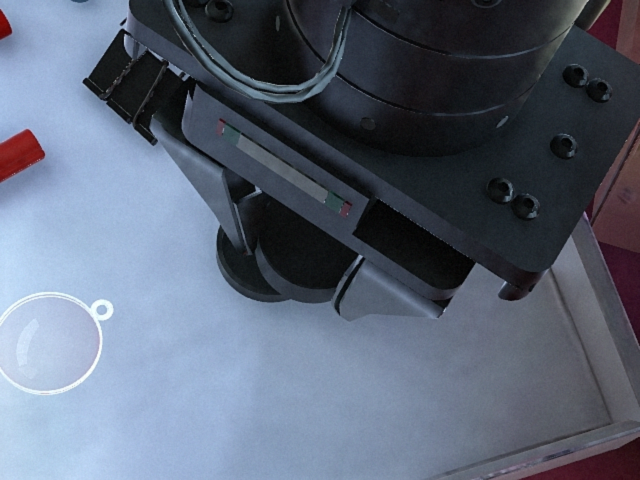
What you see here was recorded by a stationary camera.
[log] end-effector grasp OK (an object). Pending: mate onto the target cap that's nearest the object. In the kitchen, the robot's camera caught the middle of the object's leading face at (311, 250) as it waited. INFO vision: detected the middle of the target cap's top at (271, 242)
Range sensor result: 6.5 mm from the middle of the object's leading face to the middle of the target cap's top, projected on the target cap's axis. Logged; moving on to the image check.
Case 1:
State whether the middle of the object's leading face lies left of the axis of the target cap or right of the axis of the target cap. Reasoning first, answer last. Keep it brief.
Leading end at (311, 250), target cap at (271, 242)
Gap along the axis ≈ 6.5 mm
Pushed straight on, it lands at (308, 259)
Its miss has a component of 39.8 px right
Scale that way ≈ 3.51 px/mm
Offset = 39.8 / 3.51 = 11.3 mm
Answer: right

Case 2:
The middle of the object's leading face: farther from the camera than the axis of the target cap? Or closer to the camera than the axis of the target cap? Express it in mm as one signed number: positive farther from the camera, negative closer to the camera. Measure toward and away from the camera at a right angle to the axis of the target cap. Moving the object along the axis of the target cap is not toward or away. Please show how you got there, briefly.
Leading end at (311, 250), target cap at (271, 242)
Gap along the axis ≈ 6.5 mm
Pushed straight on, it lands at (308, 259)
Its miss has a component of 6.7 px closer to the camera
Scale that way ≈ 3.26 px/mm
Offset = 6.7 / 3.26 = 2.1 mm
Answer: -2.1

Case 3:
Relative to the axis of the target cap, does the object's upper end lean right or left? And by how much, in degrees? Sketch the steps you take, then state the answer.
Leading end at (311, 250)
10 mm back along its center line: (315, 237)
If it were straight, that would be at (315, 237)
The difference has a component of 0.4 px right
At about 3.68 px/mm, that's 0.4 / 3.68 = 0.1 mm
Its upper end leans asin(0.1 / 10) = 1° that way, so its leading end points left
Answer: 1° right
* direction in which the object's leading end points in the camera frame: [-0.12, 0.36, 0.92]
